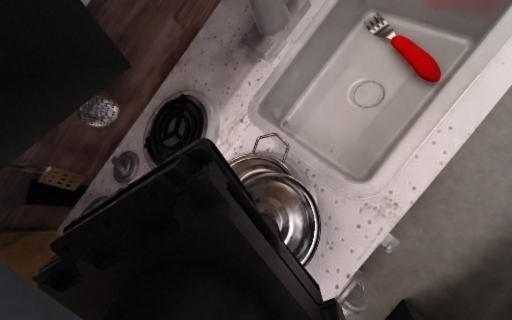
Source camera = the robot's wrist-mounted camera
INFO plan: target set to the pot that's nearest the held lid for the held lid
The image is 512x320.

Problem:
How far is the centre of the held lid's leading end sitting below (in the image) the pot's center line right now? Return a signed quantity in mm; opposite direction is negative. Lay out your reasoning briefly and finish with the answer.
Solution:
Leading end at [267, 222], pot at [248, 204]
Gap along the axis ≈ 3.2 mm
Pushed straight in, it lands at [268, 222]
Its miss has a component of 16.8 px toward the bottom of the picture
Scale that way ≈ 1.13 px/mm
Offset = 16.8 / 1.13 = 14.9 mm
=> 14.9
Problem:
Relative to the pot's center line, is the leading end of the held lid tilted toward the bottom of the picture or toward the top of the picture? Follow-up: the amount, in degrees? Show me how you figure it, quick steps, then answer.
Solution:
Leading end at [267, 222]
10 mm back along its center line: [262, 222]
If it were straight, that would be at [262, 222]
The difference has a component of 0.2 px toward the top of the picture
At about 1.24 px/mm, that's 0.2 / 1.24 = 0.2 mm
Its tail end leans asin(0.2 / 10) = 1° that way, so its leading end points toward the bottom of the picture
=> down, 1 degree
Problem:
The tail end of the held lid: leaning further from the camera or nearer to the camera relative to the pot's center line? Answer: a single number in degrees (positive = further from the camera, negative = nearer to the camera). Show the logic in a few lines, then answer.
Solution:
Leading end at [267, 222]
10 mm back along its center line: [262, 222]
If it were straight, that would be at [262, 222]
The difference has a component of 0.2 px nearer to the camera
At about 1.11 px/mm, that's 0.2 / 1.11 = 0.2 mm
Its tail end leans asin(0.2 / 10) = 1° that way, so its leading end points further from the camera
=> -1
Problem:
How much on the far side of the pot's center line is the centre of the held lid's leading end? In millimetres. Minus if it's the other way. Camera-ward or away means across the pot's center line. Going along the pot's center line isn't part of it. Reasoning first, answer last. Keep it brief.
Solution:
Leading end at [267, 222], pot at [248, 204]
Gap along the axis ≈ 3.2 mm
Pushed straight in, it lands at [268, 222]
Its miss has a component of 21.3 px nearer to the camera
Scale that way ≈ 1.01 px/mm
Offset = 21.3 / 1.01 = 21.1 mm
=> -21.1
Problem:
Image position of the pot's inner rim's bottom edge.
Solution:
[243, 258]
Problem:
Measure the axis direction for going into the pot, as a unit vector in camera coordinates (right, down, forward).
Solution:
[0.41, 0.24, 0.88]
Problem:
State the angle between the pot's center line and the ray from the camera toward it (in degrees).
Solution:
26 degrees
